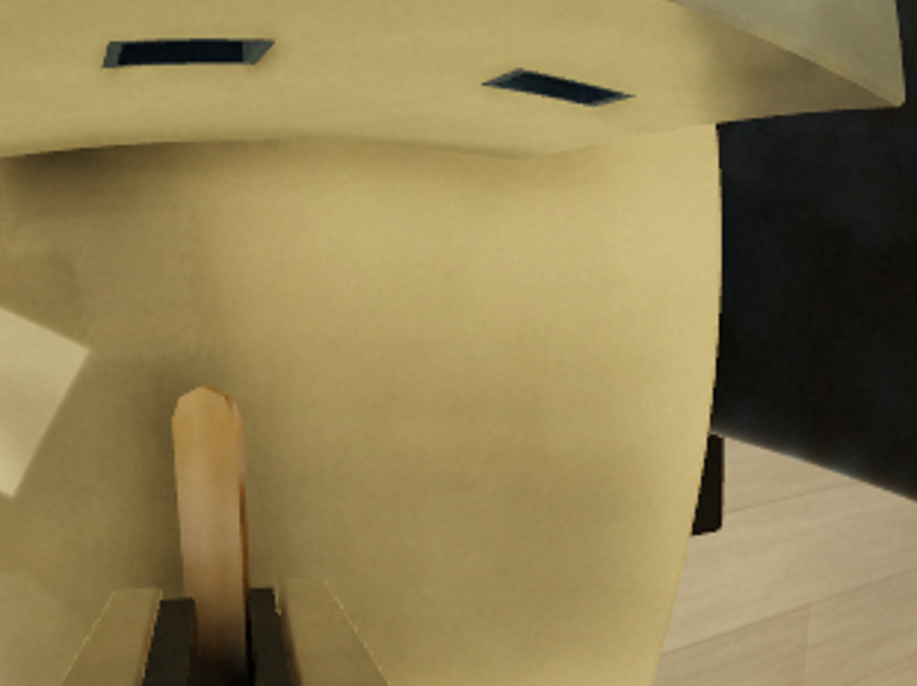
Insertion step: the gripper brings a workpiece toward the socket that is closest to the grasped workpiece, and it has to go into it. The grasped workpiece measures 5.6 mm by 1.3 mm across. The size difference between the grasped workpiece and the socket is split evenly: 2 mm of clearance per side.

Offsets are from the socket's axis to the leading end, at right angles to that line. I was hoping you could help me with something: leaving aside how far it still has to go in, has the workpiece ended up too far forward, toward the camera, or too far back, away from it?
back

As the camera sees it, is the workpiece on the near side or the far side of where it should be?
the far side

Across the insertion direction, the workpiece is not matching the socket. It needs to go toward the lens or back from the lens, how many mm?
Toward the lens, 4 mm.
